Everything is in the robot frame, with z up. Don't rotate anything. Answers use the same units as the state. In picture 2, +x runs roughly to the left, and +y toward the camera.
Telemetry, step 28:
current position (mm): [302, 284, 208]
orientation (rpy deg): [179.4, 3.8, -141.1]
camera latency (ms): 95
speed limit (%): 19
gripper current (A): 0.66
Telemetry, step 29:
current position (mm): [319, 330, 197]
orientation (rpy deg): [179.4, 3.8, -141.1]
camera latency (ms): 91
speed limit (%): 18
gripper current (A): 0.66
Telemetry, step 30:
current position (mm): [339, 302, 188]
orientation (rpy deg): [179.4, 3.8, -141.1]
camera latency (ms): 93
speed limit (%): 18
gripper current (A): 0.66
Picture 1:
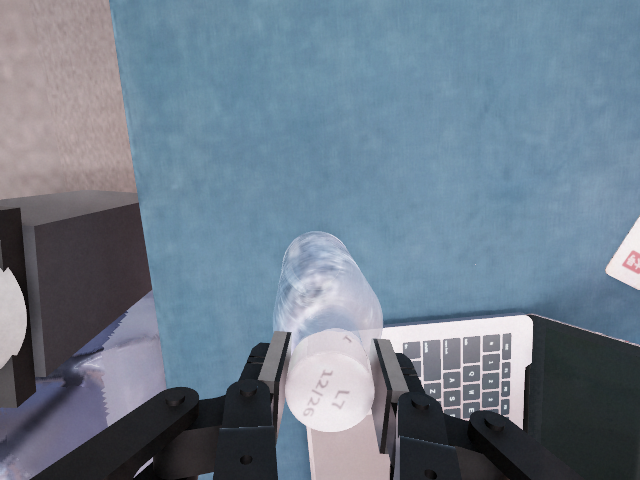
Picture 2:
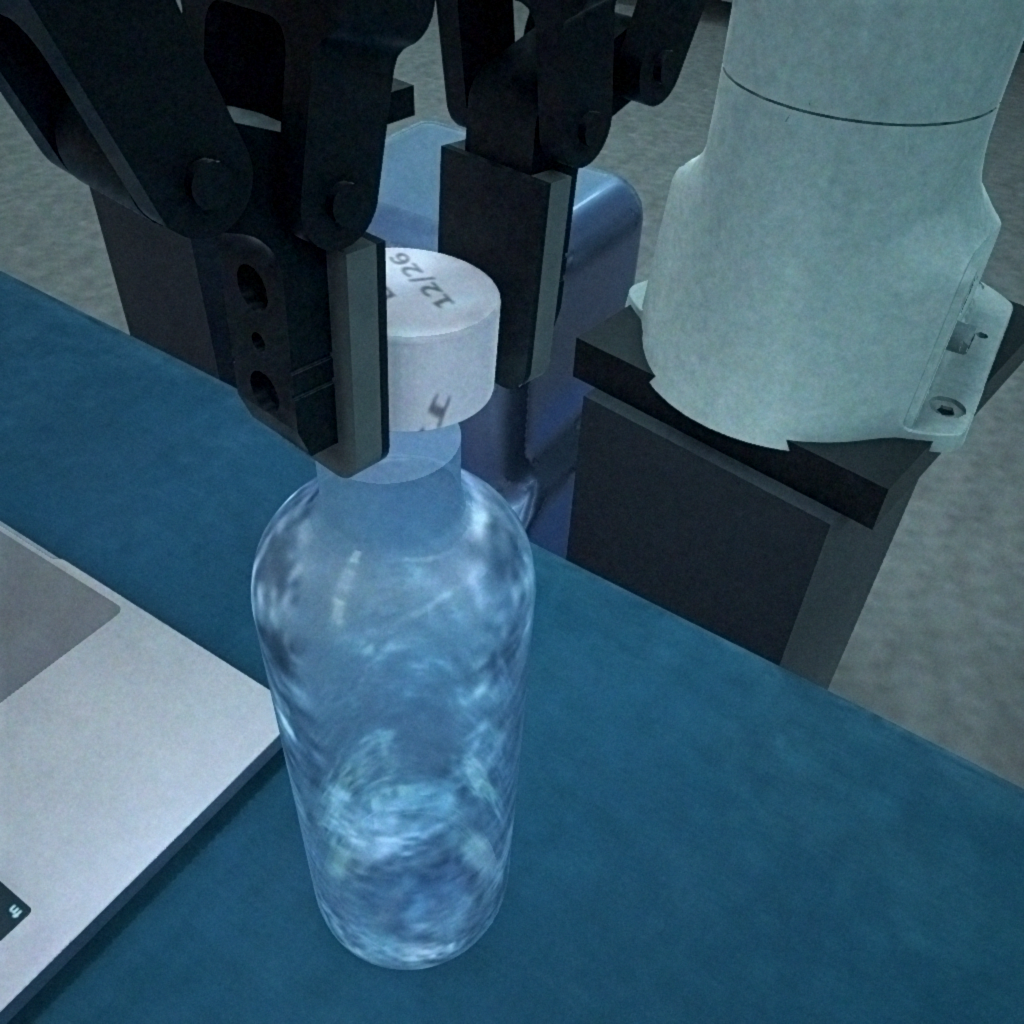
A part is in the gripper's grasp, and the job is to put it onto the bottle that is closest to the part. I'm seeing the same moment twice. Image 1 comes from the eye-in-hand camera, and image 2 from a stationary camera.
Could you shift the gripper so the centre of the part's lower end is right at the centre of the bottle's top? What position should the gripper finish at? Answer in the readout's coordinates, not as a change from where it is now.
[342, 303, 177]
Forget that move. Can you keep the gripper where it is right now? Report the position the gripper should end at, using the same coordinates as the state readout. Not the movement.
[339, 302, 188]
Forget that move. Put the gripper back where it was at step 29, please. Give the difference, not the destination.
[-20, 28, 9]
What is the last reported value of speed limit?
18%
